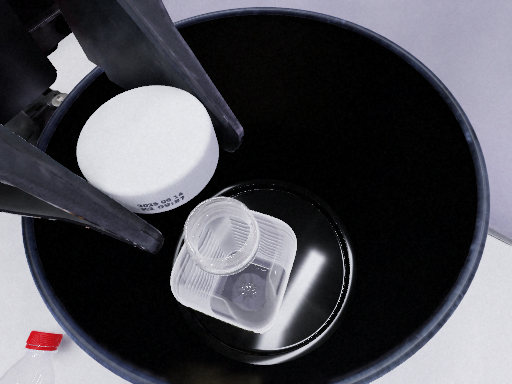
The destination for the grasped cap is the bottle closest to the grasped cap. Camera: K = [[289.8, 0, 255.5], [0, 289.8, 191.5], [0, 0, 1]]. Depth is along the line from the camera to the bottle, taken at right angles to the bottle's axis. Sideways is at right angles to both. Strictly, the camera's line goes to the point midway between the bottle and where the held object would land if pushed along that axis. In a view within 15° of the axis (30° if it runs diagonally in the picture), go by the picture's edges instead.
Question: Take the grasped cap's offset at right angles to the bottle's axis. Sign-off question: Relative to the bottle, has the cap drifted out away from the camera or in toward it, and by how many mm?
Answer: Out away from the camera, 7.4 mm
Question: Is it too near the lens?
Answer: No
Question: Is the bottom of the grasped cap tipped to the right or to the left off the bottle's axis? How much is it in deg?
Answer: 0°
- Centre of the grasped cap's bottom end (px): (158, 157)
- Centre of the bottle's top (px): (218, 227)
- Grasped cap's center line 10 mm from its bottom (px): (146, 138)
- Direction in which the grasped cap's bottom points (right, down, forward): [0.06, 0.44, 0.89]
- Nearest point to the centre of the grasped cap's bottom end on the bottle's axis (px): (187, 163)
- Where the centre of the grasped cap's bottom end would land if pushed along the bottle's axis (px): (199, 222)
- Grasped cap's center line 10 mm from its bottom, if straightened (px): (146, 138)
